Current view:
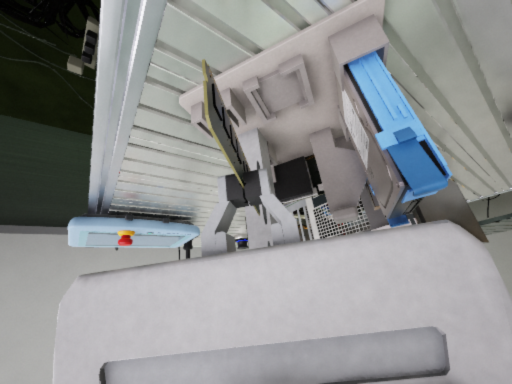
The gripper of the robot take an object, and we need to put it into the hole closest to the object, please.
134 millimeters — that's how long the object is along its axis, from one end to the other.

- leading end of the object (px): [257, 200]
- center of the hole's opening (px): [264, 210]
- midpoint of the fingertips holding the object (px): [243, 174]
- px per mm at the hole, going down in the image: 0.8
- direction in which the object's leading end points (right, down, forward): [0.15, 0.34, 0.93]
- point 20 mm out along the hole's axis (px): [257, 206]
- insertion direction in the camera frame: [0.42, 0.32, 0.85]
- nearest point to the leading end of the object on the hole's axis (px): [245, 198]
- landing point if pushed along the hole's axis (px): [275, 212]
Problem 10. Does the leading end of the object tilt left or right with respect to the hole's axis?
left
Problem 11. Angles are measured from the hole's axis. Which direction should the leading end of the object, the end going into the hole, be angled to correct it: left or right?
right
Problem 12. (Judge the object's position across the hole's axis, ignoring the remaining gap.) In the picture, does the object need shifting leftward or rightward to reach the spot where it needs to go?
It needs shifting leftward.
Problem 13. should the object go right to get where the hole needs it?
no
